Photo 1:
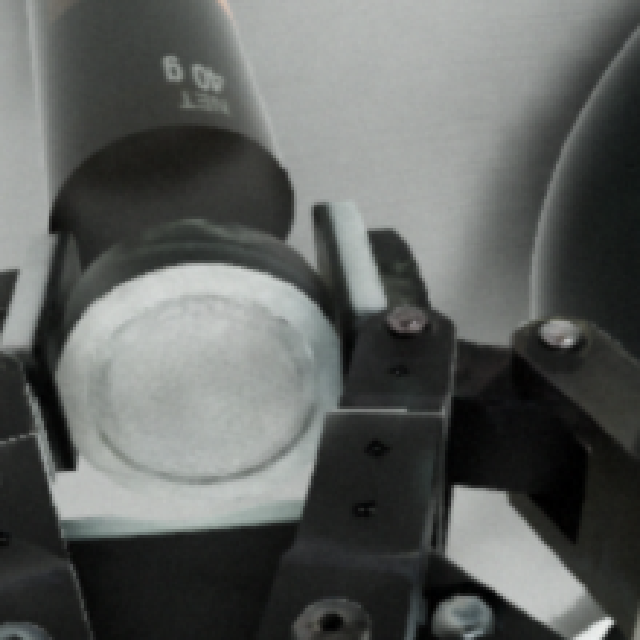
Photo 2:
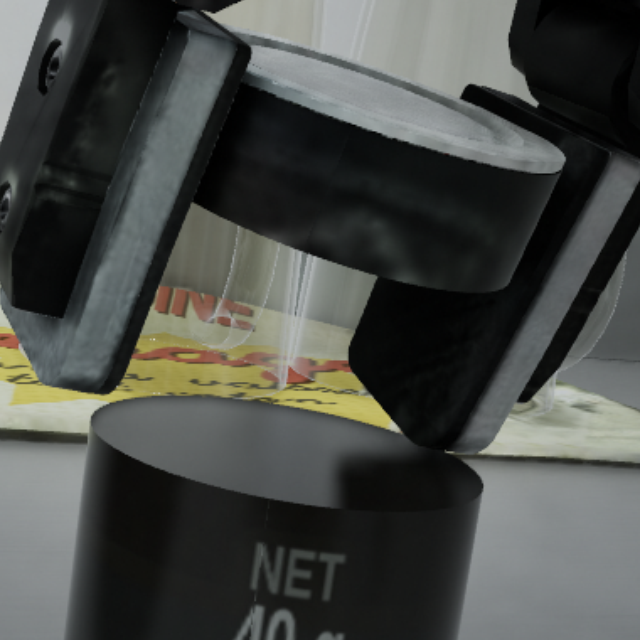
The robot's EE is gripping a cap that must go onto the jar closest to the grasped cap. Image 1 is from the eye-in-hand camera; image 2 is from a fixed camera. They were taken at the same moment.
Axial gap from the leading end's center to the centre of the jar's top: 25.7 mm
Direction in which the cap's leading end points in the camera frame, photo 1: [0.01, -0.51, 0.86]
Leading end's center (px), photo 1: (199, 342)
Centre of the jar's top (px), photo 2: (280, 444)
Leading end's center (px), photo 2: (313, 202)

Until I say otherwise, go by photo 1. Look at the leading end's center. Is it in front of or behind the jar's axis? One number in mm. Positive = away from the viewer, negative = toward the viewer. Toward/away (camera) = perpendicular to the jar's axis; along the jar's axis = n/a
+0.1
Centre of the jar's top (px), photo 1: (173, 224)
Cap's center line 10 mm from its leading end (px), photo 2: (350, 111)

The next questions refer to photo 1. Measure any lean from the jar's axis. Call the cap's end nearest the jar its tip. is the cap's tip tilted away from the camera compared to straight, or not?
yes

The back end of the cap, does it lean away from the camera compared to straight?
No

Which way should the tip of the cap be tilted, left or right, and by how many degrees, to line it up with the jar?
Left, 5 degrees

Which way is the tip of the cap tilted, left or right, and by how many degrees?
Right, 5 degrees
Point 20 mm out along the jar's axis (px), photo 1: (192, 314)
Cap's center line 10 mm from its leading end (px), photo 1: (201, 383)
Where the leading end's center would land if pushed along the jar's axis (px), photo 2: (278, 444)
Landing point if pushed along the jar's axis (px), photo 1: (174, 224)
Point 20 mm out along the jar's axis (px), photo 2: (307, 257)

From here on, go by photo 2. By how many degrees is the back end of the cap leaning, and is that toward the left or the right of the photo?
13°, toward the right.

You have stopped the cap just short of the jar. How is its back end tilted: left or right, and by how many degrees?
Right, 13°
